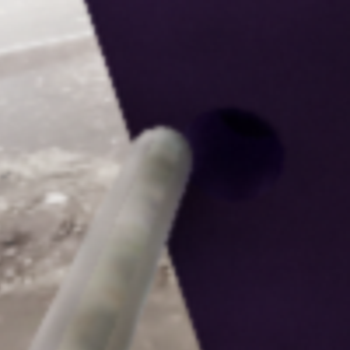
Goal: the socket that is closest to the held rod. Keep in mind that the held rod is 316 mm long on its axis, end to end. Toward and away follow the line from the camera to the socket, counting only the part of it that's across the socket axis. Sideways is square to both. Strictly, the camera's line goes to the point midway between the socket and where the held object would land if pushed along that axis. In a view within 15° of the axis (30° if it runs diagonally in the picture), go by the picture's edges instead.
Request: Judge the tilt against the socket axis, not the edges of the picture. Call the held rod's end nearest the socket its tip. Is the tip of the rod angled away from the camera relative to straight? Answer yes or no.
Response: no

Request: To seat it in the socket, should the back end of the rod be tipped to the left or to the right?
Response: left

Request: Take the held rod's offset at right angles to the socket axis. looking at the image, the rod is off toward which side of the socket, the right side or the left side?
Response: the left side
